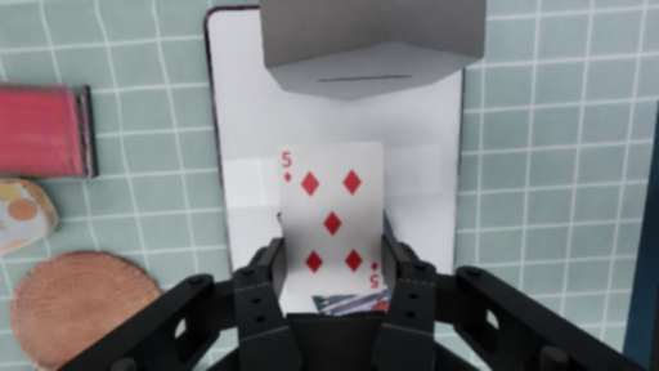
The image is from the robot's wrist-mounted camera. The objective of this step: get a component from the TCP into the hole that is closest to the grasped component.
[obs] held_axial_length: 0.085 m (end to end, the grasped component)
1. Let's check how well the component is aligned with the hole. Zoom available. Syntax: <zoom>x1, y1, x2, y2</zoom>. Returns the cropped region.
<zoom>120, 0, 450, 330</zoom>
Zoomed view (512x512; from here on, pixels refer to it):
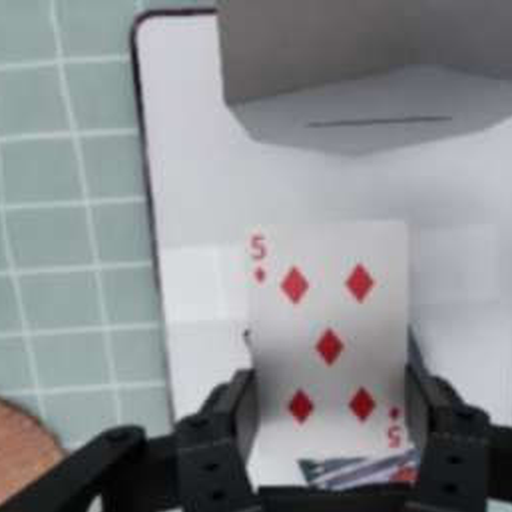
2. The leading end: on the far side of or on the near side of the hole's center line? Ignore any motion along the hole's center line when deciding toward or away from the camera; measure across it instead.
near side
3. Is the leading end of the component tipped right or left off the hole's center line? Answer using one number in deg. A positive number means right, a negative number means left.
1
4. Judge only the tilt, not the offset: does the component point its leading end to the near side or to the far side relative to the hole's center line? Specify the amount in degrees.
1 degree to the near side
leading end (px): (324, 222)
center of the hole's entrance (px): (380, 121)
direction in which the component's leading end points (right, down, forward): [-0.03, -0.98, -0.18]
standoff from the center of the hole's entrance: 34.6 mm
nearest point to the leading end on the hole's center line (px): (382, 218)
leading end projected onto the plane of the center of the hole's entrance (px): (319, 111)
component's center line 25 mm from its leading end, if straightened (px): (328, 296)
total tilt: 2 degrees
